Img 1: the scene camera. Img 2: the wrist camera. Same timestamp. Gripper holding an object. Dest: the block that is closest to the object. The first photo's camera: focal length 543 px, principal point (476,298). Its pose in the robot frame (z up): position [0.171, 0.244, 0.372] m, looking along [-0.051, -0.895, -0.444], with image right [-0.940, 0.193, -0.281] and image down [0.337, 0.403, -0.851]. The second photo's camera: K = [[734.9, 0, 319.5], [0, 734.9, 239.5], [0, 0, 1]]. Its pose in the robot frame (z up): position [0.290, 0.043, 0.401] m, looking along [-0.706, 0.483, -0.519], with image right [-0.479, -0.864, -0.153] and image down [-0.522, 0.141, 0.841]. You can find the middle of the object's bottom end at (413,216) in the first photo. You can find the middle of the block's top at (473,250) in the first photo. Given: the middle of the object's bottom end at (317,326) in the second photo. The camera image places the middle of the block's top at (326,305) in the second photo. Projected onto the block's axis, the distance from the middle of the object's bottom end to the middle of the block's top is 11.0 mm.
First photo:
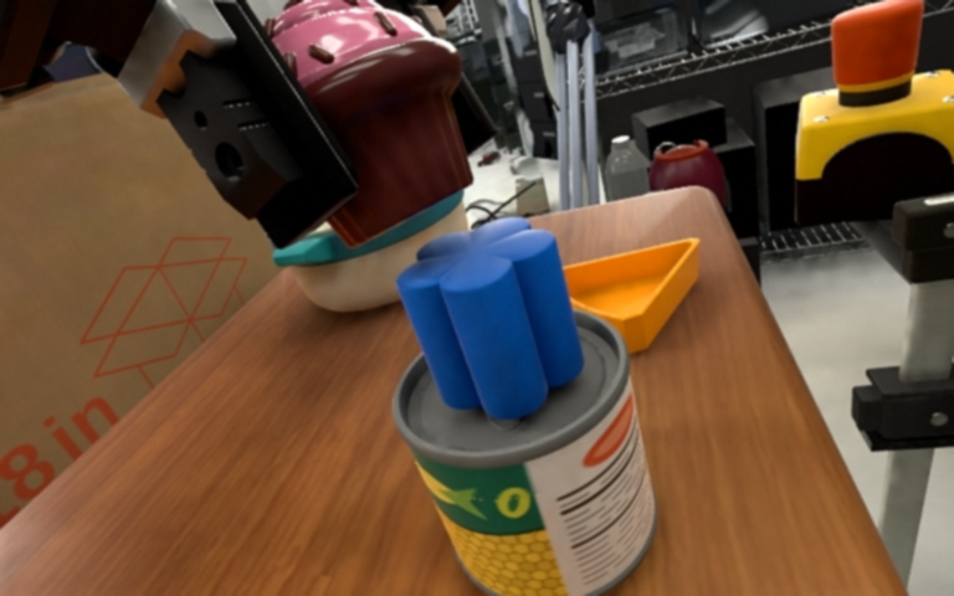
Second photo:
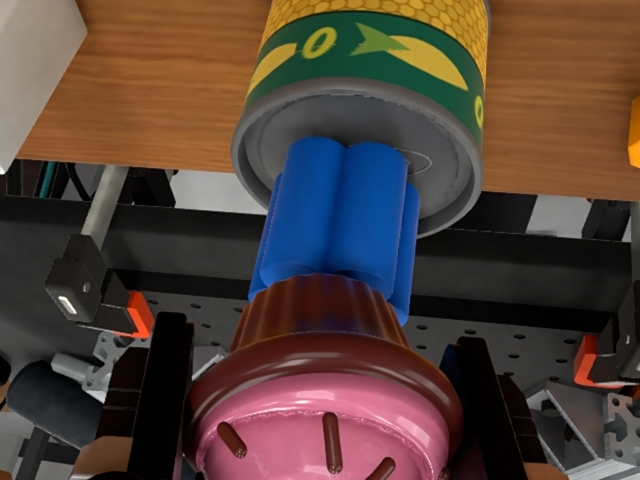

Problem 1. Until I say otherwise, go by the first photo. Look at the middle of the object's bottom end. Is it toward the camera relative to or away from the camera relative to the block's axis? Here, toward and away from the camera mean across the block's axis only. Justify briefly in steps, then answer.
The first photo: leading end at (413,216), block at (473,250)
The second photo: leading end at (317,326), block at (326,305)
Let g be the gap along the axis, d the offset away from the first photo's camera, and s the offset to the right in the first photo
s ≈ -10.7 mm
In the first photo it looks 11.9 mm out along the axis: 0.93 g + 0.37 d + 0.02 s = 11.9
In the second photo it looks -1.1 mm across the axis (right is positive): 0.86 d + 0.51 s = -1.1
Solving: g = 11.0 mm, d = 5.1 mm
Answer: away
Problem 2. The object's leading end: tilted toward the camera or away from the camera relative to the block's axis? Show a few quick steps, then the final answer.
If it were straight, the object would be seen about 74° from end-on
It's seen about 91° from end-on
Its back end leans 91 - 74 = 17° away from the camera, so its leading end points toward the camera
Answer: toward
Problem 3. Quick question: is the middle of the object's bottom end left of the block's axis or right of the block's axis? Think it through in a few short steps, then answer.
Leading end at (413,216), block at (473,250)
Gap along the axis ≈ 11.0 mm
Pushed straight on, it lands at (428,257)
Its miss has a component of 44.8 px left
Scale that way ≈ 4.2 px/mm
Offset = 44.8 / 4.2 = 10.7 mm
Answer: left
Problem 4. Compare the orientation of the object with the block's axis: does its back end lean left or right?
left
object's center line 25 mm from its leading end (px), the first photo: (359,117)
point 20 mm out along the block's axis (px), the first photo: (447,169)
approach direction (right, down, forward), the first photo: [0.28, 0.85, 0.44]
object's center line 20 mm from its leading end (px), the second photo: (320,406)
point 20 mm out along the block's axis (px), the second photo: (313,386)
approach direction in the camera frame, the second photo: [0.15, -0.84, 0.52]
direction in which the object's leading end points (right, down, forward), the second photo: [-0.03, -0.68, 0.74]
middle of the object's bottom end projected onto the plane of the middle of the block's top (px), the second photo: (325,280)
